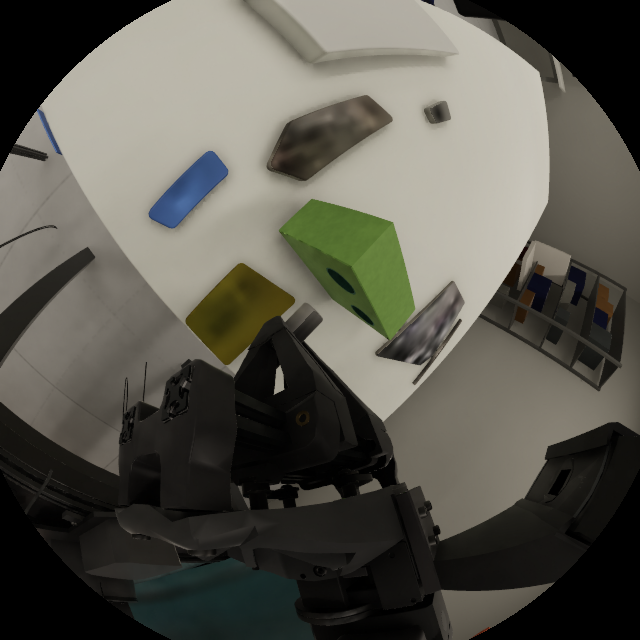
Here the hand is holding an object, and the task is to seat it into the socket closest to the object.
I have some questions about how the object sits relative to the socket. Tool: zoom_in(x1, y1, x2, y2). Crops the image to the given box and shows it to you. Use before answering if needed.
zoom_in(260, 240, 380, 360)
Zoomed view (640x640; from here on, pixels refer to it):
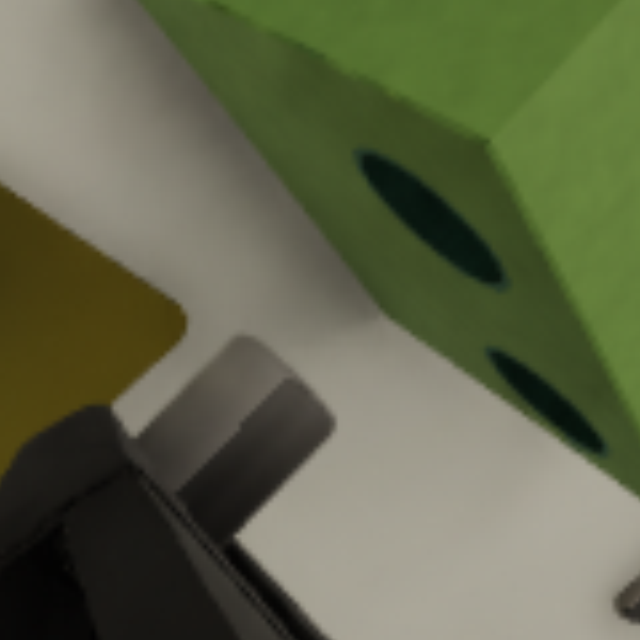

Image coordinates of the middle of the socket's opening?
[430, 220]

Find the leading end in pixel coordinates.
[293, 374]

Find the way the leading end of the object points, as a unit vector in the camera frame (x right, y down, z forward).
[0.69, -0.72, 0.04]

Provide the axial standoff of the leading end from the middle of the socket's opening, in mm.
23.6 mm

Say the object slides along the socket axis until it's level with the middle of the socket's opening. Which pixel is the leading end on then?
[429, 224]

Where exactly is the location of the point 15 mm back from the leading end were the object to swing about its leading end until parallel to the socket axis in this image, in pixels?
[205, 471]

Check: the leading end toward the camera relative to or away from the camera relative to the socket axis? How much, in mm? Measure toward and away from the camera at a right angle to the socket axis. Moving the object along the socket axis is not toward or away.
Hard to tell from this view: probably between 2.0 mm toward and 10.0 mm away. A closer look or another angle would help.
